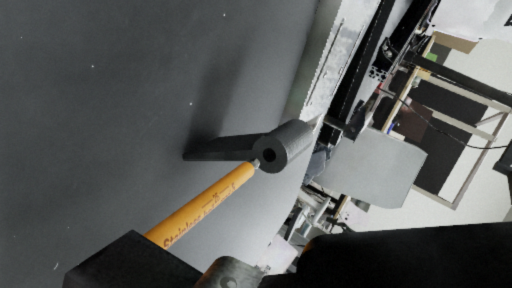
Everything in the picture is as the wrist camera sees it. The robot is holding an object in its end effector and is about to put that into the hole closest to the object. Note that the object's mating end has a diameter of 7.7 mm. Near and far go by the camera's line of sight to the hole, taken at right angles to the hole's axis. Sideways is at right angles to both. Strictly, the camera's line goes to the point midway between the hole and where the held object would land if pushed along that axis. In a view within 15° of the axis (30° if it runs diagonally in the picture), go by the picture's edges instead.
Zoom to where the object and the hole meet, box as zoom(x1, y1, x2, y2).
zoom(210, 90, 320, 200)
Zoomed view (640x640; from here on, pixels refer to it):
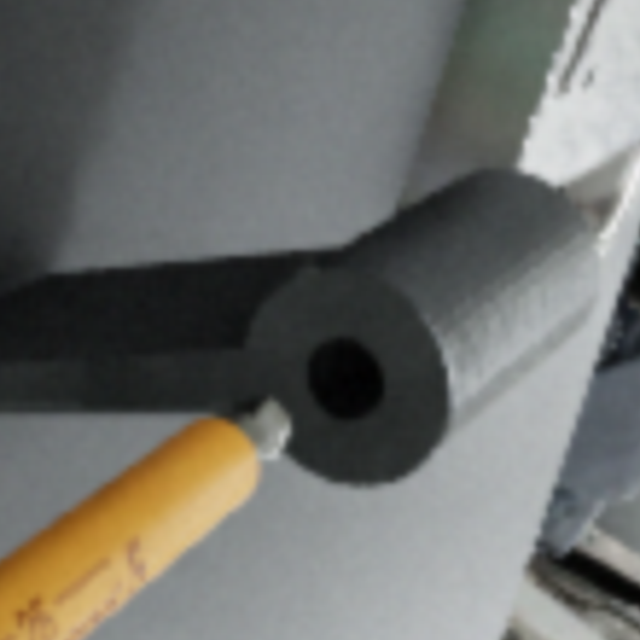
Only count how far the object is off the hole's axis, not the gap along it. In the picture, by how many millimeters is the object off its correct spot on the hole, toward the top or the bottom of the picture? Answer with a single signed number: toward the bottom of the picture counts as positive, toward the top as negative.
-1.0 mm
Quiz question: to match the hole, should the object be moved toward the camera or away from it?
Away from it
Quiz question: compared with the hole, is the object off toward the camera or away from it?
Toward it
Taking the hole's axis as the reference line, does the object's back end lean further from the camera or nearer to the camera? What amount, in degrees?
7.0° nearer
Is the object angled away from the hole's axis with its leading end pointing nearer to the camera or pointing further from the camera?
further
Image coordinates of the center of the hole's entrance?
[344, 379]
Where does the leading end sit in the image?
[267, 421]
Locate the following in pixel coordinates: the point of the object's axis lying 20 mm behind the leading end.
[176, 493]
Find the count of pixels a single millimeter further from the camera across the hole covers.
8.4
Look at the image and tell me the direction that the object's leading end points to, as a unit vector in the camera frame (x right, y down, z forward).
[0.36, -0.24, 0.90]
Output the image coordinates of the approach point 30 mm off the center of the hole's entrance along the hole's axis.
[200, 482]
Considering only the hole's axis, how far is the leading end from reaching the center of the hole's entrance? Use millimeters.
28.3 mm
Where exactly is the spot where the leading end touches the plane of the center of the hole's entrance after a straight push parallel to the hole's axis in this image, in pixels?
[398, 329]
